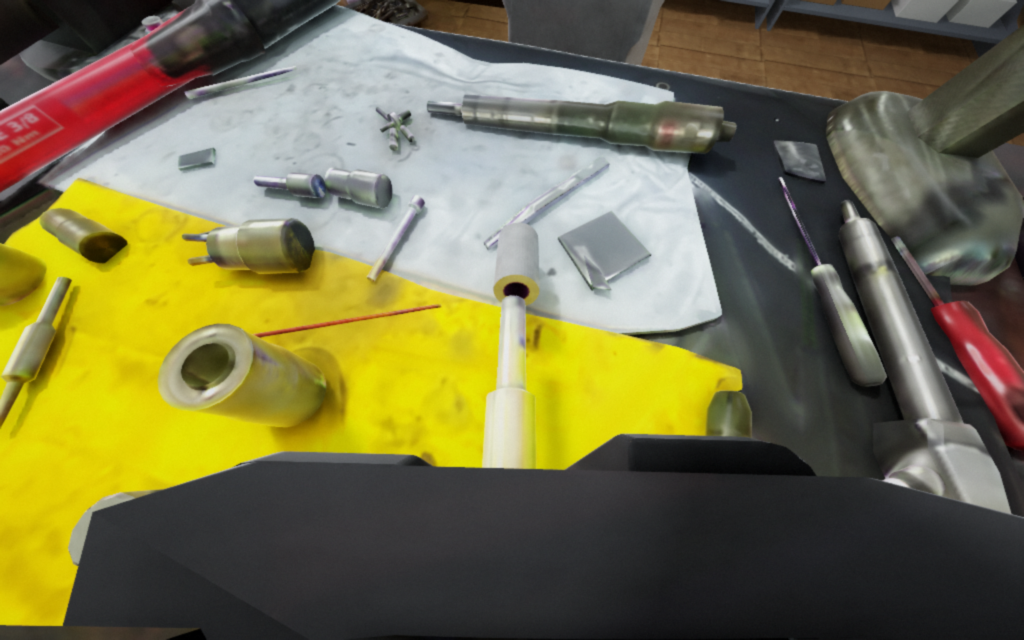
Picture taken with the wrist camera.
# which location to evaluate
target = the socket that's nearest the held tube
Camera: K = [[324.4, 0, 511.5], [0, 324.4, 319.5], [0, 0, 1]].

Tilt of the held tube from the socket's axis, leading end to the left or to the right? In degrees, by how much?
1 degree left

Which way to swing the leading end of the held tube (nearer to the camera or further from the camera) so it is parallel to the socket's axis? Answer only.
further

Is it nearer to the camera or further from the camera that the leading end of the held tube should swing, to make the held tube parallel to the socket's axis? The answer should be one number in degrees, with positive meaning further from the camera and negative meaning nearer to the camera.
9

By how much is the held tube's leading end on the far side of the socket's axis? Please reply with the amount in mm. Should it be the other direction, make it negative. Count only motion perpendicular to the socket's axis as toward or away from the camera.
-5.0

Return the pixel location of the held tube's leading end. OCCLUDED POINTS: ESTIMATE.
x=513, y=301

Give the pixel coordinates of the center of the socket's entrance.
x=516, y=291

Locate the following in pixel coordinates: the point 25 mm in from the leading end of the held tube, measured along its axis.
x=512, y=356

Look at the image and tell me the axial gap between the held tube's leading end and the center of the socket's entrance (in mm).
10.7

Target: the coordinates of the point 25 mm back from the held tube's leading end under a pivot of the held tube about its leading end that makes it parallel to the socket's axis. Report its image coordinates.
x=511, y=350

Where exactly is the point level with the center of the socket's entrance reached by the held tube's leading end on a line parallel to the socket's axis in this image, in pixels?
x=514, y=283
